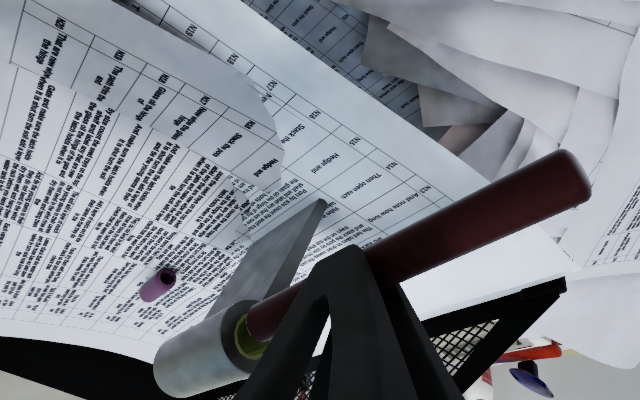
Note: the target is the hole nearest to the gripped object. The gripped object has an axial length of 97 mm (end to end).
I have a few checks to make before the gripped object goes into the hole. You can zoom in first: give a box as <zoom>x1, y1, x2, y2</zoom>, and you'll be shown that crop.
<zoom>170, 260, 290, 380</zoom>
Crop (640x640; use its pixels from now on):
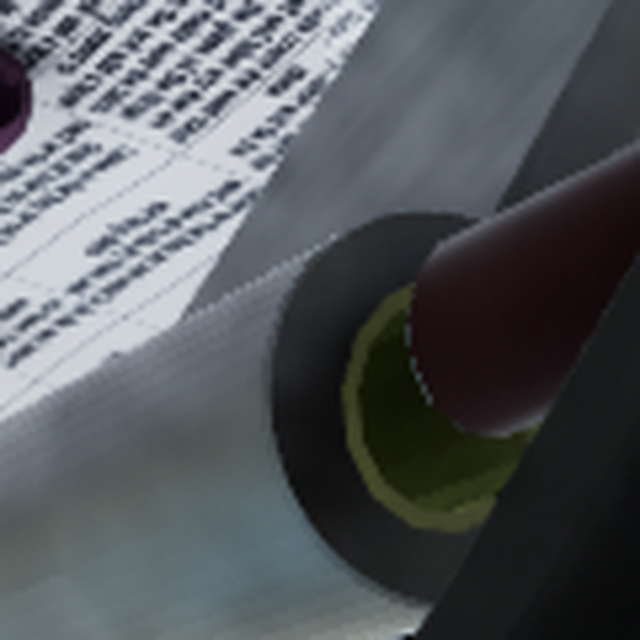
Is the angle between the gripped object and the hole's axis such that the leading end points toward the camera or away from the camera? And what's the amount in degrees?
Toward, 9°
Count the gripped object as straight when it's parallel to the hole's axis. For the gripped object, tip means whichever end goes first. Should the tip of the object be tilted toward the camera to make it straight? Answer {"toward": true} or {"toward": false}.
{"toward": false}
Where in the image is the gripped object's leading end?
(467, 341)
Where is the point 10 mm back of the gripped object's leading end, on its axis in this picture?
(583, 286)
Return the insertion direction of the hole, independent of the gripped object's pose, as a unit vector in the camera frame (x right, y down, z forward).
[-0.60, 0.41, 0.69]
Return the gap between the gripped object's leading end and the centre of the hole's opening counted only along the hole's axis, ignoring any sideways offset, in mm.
3.9 mm
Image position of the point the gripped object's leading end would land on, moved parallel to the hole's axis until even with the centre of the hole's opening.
(432, 357)
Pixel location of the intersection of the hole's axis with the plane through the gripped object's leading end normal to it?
(481, 386)
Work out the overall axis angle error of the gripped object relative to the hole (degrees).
9°
